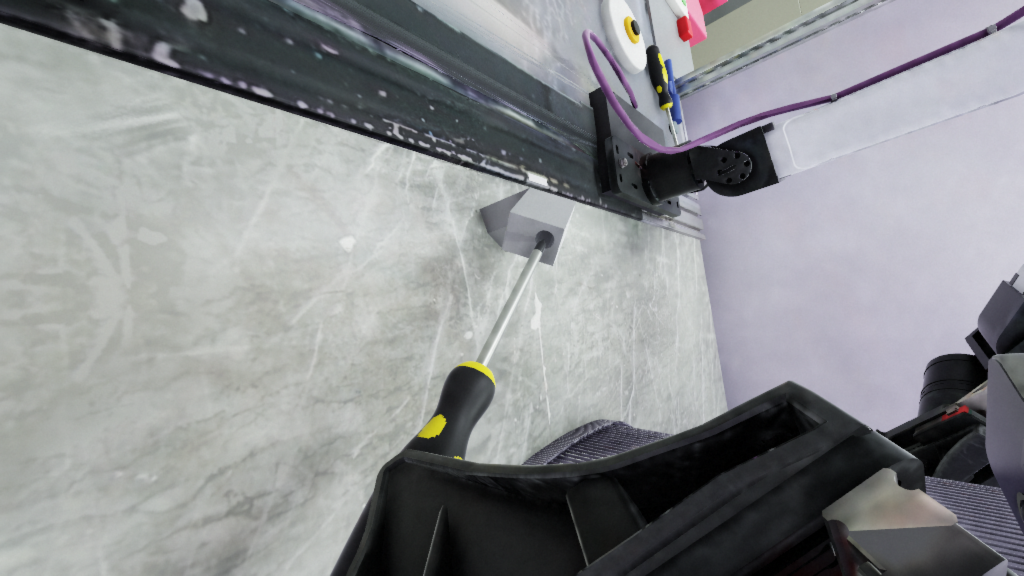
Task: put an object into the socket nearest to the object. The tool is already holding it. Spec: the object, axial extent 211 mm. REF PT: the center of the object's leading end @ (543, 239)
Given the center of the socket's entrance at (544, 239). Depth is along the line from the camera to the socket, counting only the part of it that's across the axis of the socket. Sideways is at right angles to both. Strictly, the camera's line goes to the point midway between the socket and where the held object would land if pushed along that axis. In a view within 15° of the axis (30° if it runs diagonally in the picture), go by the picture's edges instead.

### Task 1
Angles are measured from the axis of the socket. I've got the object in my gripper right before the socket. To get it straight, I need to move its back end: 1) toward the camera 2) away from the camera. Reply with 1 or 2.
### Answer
1
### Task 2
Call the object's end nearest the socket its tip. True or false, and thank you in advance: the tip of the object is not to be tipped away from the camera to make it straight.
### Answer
False
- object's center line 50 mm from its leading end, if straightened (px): (525, 276)
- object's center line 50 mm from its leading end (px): (517, 294)
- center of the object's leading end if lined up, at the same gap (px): (544, 240)
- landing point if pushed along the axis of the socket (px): (544, 239)
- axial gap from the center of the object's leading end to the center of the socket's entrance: 0.8 mm
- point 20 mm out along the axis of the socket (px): (538, 252)
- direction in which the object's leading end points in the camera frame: [0.33, -0.65, 0.68]
